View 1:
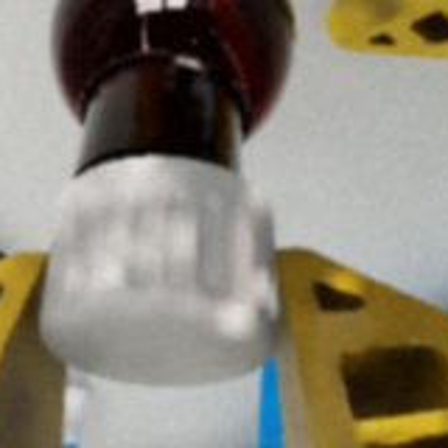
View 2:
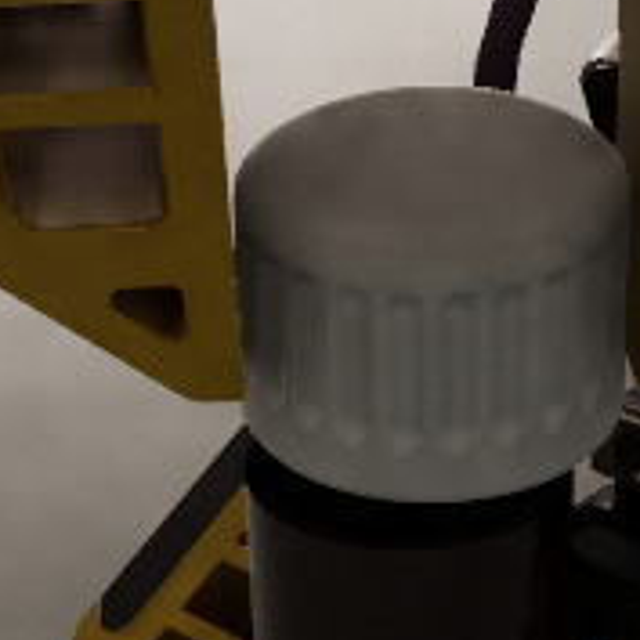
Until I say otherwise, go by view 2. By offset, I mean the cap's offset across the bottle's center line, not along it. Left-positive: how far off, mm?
-1.8 mm

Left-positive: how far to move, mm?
1.8 mm

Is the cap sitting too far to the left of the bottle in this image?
No

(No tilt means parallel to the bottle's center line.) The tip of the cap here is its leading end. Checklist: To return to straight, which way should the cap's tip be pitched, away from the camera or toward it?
The tip should be pitched 5.3° toward the camera.

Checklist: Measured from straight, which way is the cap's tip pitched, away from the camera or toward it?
The tip is pitched 5.3° away from the camera.

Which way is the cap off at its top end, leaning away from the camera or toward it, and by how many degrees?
Toward the camera, 5.3°

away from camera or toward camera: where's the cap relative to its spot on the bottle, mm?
away from camera, 2.9 mm

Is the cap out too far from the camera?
Yes

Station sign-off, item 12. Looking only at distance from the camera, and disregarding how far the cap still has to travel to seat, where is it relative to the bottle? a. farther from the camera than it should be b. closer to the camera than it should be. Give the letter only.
a
